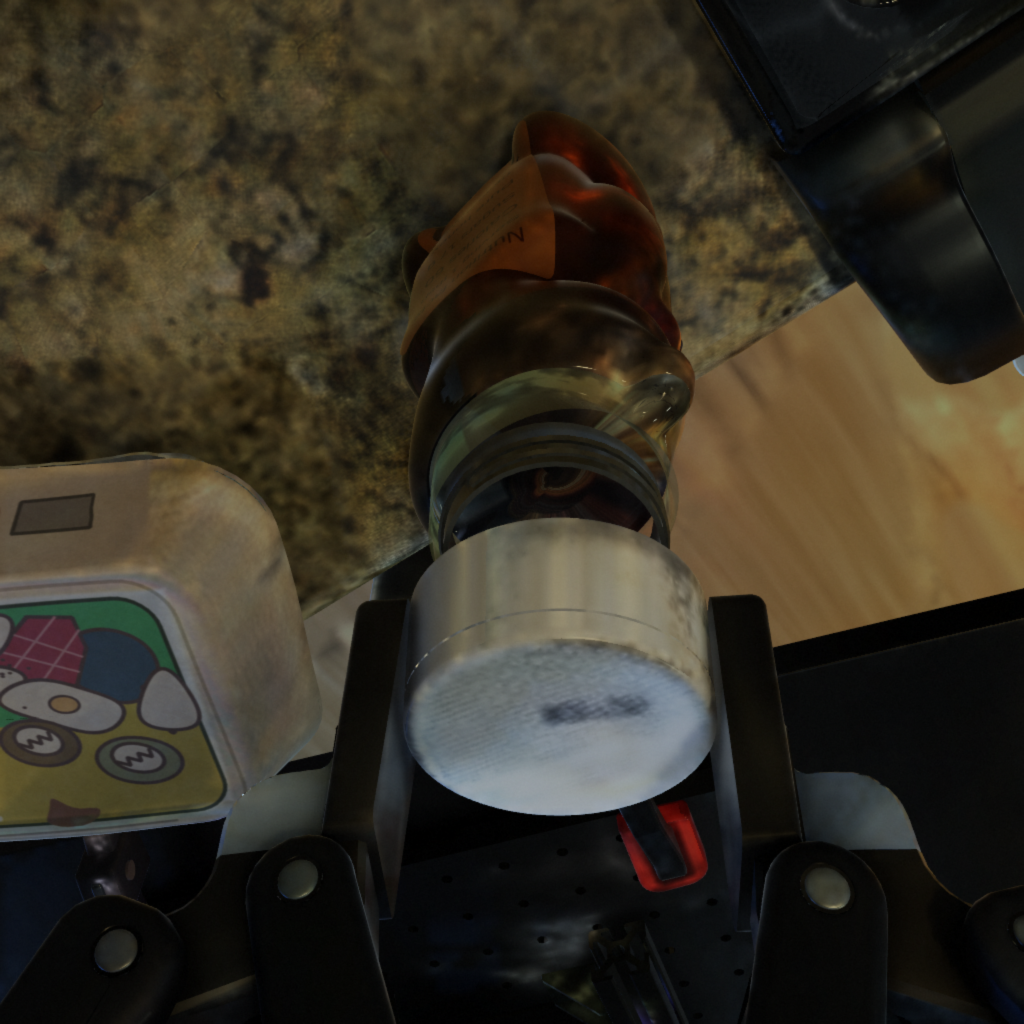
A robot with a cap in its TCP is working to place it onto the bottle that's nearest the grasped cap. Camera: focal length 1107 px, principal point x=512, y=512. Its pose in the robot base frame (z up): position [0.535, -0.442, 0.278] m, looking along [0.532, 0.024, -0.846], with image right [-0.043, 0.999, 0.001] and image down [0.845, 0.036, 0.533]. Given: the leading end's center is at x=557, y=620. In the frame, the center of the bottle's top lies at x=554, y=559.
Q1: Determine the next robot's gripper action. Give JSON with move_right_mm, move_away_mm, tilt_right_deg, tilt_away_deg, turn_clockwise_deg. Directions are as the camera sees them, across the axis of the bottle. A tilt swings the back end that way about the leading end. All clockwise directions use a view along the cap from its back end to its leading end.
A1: {"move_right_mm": 0.1, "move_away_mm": -1.6, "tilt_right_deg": 2, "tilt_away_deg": -12, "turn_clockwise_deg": 0}
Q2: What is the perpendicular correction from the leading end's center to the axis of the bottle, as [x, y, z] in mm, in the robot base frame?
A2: [-1.6, 0.0, 0.0]
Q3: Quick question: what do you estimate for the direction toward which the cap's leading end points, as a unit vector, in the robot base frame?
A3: [-0.22, 0.01, -0.98]
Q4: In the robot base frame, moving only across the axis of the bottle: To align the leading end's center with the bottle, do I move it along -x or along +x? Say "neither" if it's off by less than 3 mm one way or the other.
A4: neither
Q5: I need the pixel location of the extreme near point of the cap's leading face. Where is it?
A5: x=550, y=516
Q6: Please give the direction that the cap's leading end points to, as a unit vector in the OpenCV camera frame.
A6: [0.01, -0.70, 0.71]
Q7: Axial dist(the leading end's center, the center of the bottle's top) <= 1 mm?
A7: no
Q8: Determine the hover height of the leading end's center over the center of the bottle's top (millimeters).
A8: 12.7 mm
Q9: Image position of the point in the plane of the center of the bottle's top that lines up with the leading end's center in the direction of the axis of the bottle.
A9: x=554, y=568
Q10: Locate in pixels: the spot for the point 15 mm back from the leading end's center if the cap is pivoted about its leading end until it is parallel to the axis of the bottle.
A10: x=561, y=693
